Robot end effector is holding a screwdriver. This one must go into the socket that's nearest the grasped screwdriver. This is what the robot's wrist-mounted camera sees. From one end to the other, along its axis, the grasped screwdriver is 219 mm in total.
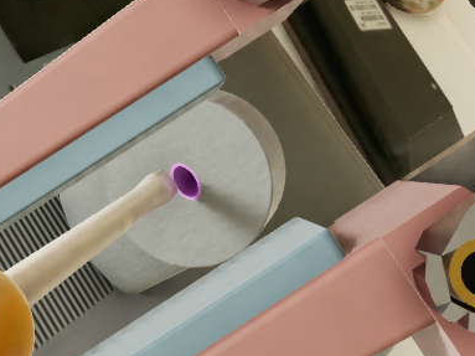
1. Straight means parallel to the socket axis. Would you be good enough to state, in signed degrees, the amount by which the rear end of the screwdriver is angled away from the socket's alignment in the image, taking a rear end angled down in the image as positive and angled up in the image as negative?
-2°

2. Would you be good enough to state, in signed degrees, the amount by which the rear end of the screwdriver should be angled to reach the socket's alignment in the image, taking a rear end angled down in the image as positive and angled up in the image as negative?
+2°

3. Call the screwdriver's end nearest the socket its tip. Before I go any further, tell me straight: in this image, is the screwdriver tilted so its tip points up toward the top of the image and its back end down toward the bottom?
No

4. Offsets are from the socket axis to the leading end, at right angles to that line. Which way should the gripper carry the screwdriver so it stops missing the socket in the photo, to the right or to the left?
It should carry it to the right.

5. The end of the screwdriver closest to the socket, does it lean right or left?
It leans left.

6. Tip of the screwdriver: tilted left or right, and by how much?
Left by 4°

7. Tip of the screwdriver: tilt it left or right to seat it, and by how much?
Right by 4°

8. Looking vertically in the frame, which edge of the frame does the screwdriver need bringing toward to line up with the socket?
The bottom edge
